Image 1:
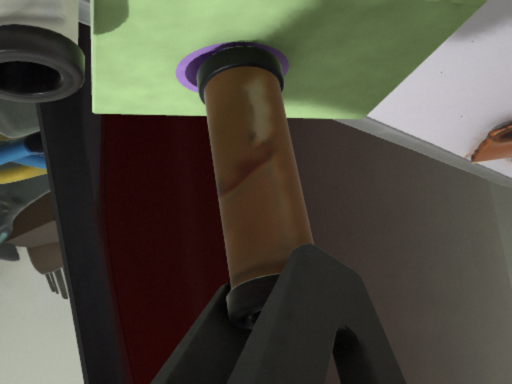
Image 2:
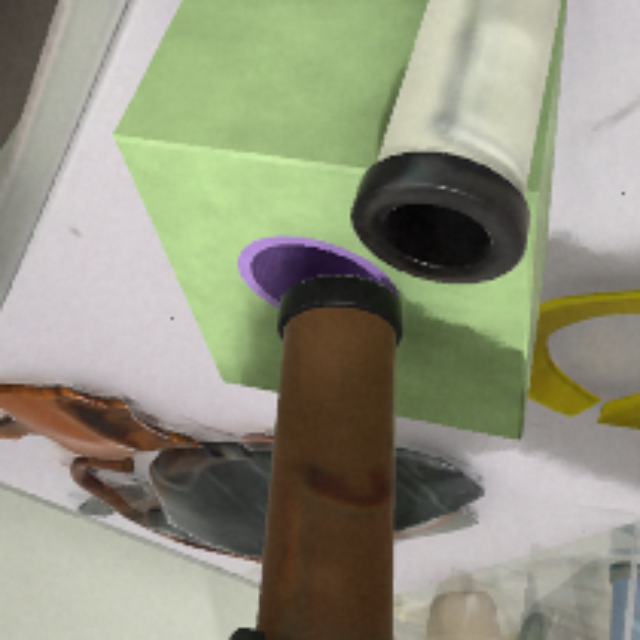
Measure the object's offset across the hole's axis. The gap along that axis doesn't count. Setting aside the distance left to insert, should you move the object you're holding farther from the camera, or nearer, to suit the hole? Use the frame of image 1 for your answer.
Farther
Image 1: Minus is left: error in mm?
1.4 mm
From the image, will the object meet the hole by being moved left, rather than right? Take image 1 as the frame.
Yes
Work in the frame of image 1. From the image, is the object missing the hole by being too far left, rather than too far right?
No
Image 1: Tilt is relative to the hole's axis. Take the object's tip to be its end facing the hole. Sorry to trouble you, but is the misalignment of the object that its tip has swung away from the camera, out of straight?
Yes
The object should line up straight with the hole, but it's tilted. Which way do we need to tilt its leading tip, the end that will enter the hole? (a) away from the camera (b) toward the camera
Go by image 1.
b
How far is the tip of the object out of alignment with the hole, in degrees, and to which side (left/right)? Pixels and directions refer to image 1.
2 degrees, left
